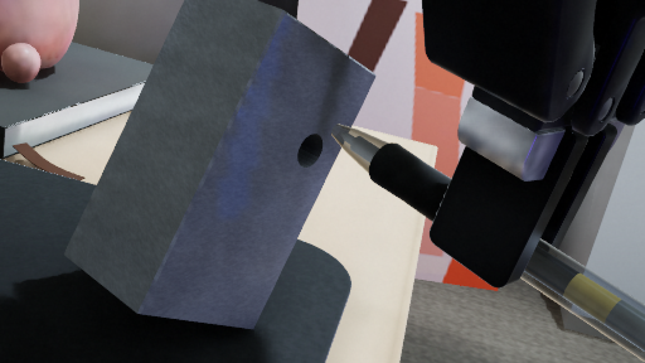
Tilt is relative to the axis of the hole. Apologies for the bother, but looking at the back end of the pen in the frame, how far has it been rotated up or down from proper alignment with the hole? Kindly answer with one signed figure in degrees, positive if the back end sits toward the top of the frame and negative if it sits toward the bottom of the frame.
-7°

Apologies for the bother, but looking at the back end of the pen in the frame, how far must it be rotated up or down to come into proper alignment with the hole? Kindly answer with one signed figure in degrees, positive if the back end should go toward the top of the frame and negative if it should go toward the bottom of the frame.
+7°

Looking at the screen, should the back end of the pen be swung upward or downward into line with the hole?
upward

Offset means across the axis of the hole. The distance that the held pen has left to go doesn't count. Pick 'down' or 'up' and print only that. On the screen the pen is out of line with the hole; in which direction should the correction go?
down

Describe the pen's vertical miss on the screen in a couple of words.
Too far up

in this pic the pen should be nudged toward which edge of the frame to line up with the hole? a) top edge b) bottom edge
b

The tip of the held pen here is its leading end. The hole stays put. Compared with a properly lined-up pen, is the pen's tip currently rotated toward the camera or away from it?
The tip is rotated 3° toward the camera.

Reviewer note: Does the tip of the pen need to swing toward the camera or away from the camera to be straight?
The tip needs to swing 3° away from the camera.

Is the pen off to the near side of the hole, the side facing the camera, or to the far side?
near

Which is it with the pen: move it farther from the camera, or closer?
Move it farther from the camera, 3.0 mm.
